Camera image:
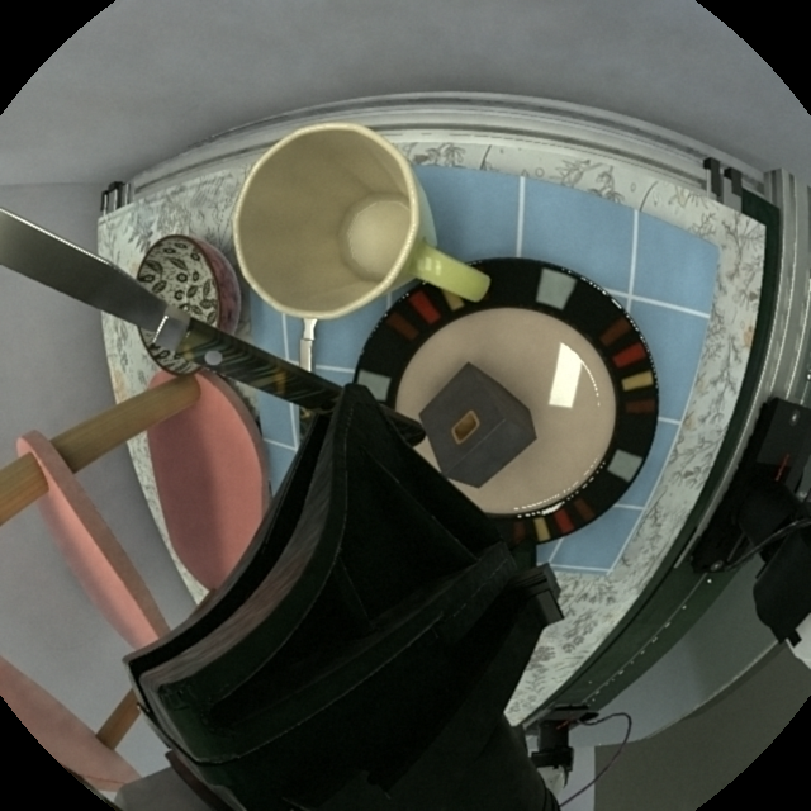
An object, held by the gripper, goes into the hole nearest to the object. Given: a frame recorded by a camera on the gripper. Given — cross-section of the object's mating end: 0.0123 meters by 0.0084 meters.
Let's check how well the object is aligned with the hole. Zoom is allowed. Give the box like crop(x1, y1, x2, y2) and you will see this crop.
crop(370, 390, 500, 520)
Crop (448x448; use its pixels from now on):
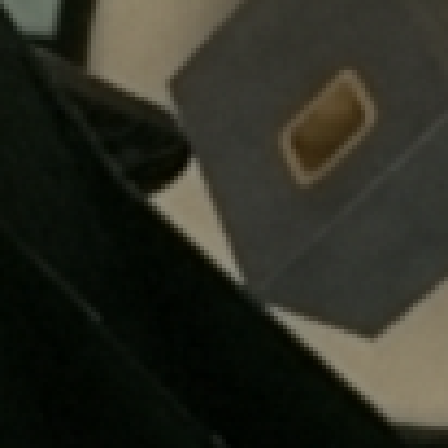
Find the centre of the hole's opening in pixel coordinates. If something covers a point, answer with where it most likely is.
x=327, y=128
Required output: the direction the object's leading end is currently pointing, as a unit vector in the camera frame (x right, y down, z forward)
[0.62, 0.31, 0.72]
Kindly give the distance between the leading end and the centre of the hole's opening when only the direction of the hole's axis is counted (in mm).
29.6
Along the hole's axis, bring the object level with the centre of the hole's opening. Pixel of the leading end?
x=303, y=218
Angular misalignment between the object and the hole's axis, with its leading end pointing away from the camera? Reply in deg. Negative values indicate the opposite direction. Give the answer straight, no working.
+12
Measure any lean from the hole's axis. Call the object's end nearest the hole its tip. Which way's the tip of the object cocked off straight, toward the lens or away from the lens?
Away
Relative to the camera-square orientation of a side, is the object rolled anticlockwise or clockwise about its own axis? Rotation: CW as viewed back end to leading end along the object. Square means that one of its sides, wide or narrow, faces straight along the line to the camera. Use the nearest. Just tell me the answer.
Clockwise
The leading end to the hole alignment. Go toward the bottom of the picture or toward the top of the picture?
Up
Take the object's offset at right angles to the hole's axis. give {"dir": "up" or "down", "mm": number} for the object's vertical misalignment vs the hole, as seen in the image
{"dir": "down", "mm": 14.6}
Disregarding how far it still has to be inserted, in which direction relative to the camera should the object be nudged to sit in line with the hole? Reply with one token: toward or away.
away
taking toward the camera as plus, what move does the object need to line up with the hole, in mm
-3.8 mm
